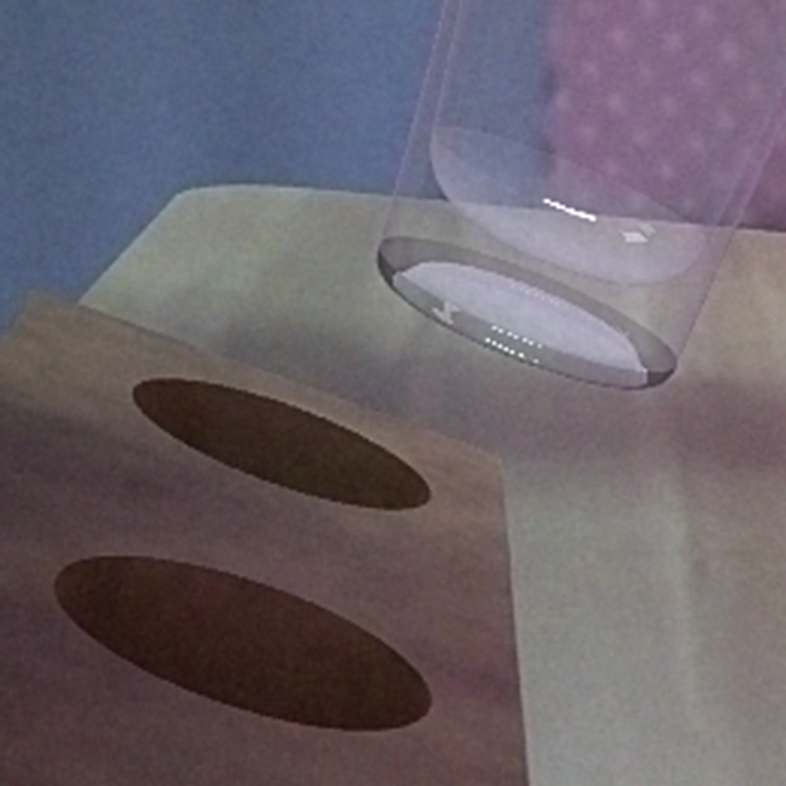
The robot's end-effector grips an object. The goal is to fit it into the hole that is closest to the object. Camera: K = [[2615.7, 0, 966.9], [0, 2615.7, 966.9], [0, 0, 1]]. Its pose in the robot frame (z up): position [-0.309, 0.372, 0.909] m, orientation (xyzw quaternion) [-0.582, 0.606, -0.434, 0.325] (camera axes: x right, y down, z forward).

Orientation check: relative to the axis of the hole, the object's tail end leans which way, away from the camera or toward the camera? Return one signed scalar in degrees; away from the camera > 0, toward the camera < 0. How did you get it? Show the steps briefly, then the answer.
Leading end at x=521, y=328
20 mm back along its center line: x=610, y=78
If it were straight, that would be at x=611, y=77
The difference has a component of 0.8 px toward the camera
At about 1.5 px/mm, that's 0.8 / 1.5 = 0.5 mm
Its tail end leans asin(0.5 / 20) = 1° that way, so its leading end points away from the camera
Answer: -1
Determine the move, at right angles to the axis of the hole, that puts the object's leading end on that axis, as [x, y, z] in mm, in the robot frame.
[-13.7, 11.1, 3.4]
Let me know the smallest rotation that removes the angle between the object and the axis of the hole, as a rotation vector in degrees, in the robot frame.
[0, 1, 0]
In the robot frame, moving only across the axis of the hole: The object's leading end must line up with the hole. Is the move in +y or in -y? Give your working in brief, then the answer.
Move right ≈ -11.6 mm, along [0.00, -0.96, -0.29]
Move away from the camera ≈ -13.7 mm, along [1.00, 0.00, -0.01]
y: -11.6 × -0.96 + -13.7 × 0.0 = 11.1 mm
Answer: +y
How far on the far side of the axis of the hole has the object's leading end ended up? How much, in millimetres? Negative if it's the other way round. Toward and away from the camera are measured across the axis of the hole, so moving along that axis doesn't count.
13.7
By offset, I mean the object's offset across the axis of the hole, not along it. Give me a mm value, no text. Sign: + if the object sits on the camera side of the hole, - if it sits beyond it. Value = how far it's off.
-13.7
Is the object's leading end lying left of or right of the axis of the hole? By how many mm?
right, 11.6 mm
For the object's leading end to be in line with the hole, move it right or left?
left
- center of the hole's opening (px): x=247, y=640
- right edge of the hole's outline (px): x=431, y=705
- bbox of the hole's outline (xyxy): [55, 555, 431, 731]
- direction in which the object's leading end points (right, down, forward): [-0.39, 0.84, 0.37]
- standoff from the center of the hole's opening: 26.7 mm
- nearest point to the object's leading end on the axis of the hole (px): x=358, y=305
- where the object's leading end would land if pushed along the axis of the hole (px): x=411, y=638
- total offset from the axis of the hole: 17.9 mm
